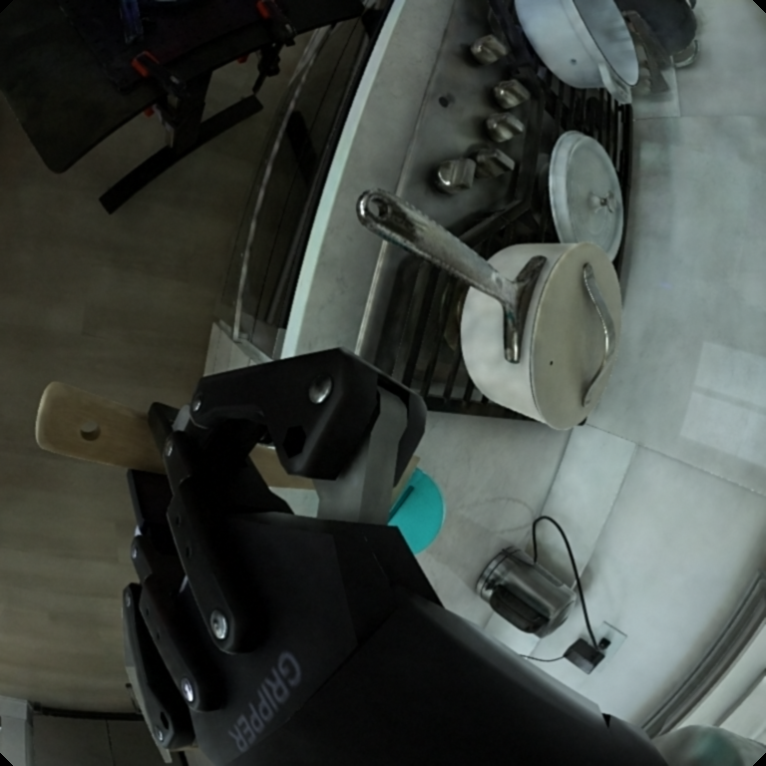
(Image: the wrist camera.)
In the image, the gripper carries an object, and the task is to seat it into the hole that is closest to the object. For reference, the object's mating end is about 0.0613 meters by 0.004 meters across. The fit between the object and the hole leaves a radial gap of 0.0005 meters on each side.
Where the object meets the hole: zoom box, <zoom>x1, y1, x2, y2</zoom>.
<zoom>210, 370, 460, 620</zoom>
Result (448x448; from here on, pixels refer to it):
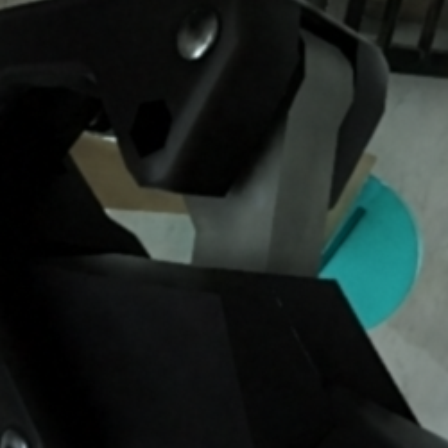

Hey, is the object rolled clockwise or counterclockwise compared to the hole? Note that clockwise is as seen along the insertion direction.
Counterclockwise

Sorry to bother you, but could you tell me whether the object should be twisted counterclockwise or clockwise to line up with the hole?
Clockwise

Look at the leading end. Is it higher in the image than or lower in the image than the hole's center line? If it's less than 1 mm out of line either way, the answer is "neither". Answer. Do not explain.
Higher

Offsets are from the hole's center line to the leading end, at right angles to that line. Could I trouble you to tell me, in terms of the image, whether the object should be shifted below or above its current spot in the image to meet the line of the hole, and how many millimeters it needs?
Below, 26.4 mm

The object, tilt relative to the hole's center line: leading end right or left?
Right

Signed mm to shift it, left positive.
13.5 mm

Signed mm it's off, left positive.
-13.5 mm

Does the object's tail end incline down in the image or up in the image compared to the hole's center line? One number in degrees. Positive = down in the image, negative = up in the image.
-1
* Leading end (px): (350, 204)
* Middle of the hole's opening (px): (329, 252)
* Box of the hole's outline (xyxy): [292, 204, 366, 299]
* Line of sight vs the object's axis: 24 degrees
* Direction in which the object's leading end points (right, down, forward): [0.46, 0.28, 0.84]
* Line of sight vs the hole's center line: 11 degrees

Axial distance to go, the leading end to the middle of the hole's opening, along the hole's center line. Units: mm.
Can't tell exactly from nearly end-on: about 0 to 27 mm. A side view would help.
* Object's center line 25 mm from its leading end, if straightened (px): (341, 203)
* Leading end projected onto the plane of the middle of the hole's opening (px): (353, 205)
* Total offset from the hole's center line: 29.6 mm
